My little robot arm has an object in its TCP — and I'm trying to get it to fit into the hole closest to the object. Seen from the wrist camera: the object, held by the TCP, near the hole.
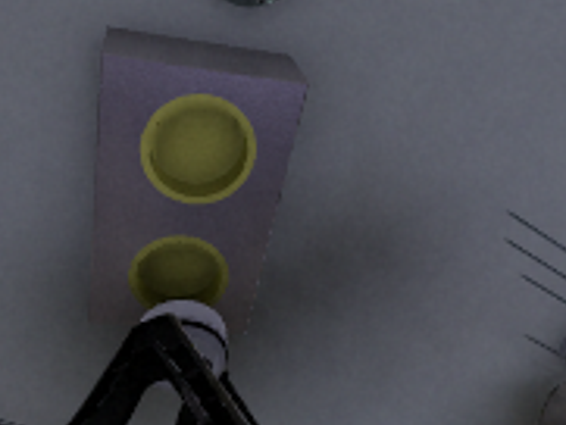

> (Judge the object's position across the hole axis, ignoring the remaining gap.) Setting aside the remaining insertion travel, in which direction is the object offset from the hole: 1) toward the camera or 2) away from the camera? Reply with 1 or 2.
2
